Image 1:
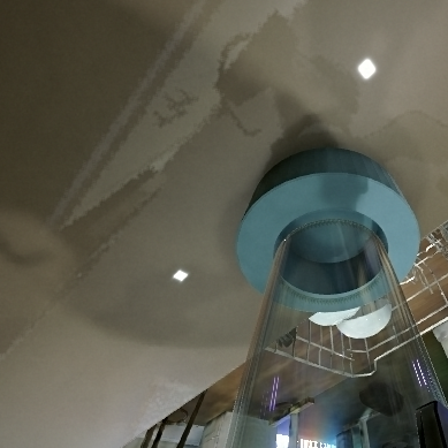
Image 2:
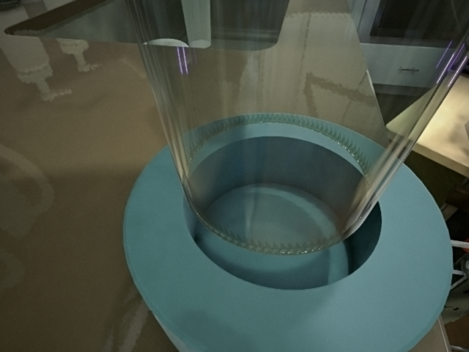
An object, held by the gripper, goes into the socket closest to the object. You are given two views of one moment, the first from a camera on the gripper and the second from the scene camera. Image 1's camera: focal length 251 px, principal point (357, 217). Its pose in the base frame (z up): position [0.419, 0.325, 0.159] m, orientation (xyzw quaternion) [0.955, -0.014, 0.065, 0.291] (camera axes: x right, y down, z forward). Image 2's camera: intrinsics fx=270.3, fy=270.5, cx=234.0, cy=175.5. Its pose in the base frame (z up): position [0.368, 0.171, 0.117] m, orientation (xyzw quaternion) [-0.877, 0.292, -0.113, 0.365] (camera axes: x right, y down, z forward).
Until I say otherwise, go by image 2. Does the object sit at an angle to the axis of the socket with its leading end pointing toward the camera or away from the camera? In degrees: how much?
0°

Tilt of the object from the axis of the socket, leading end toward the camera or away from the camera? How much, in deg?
0°

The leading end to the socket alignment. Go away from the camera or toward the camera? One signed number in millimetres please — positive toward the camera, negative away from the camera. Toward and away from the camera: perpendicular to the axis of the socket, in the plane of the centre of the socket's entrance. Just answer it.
1.4

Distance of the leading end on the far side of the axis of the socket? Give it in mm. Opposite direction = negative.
1.4

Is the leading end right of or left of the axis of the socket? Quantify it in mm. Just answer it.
Left, 2.7 mm
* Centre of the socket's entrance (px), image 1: (332, 256)
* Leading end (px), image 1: (331, 263)
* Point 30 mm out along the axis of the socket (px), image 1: (335, 294)
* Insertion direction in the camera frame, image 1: [-0.13, -0.55, 0.82]
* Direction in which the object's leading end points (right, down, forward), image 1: [-0.13, -0.55, 0.83]
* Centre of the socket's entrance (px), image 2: (279, 193)
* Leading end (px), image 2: (274, 172)
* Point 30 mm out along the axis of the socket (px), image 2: (289, 127)
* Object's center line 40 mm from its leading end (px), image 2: (287, 60)
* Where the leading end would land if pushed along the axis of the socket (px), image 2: (272, 190)
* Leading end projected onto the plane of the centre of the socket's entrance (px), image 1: (331, 253)

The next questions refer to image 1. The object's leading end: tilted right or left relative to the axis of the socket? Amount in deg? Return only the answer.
0°
